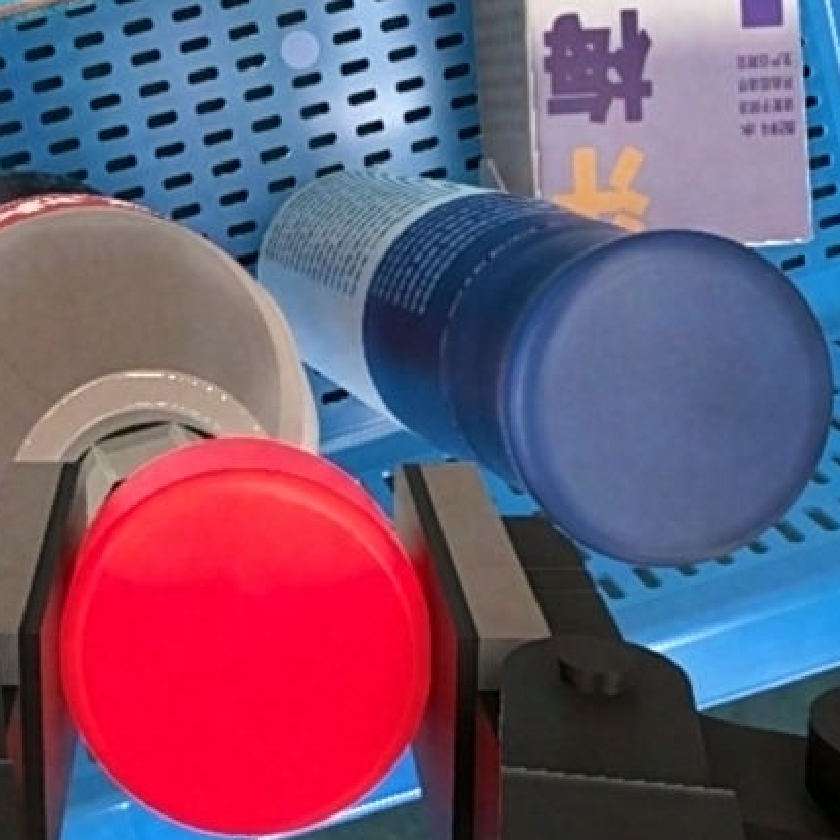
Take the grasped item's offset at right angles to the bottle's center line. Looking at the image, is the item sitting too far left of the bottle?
No

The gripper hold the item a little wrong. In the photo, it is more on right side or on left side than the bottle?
Right side

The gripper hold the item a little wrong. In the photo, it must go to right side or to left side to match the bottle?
Left side

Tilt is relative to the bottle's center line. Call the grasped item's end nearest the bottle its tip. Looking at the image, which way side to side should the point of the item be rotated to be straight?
Left

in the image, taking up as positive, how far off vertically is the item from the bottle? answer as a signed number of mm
+4 mm
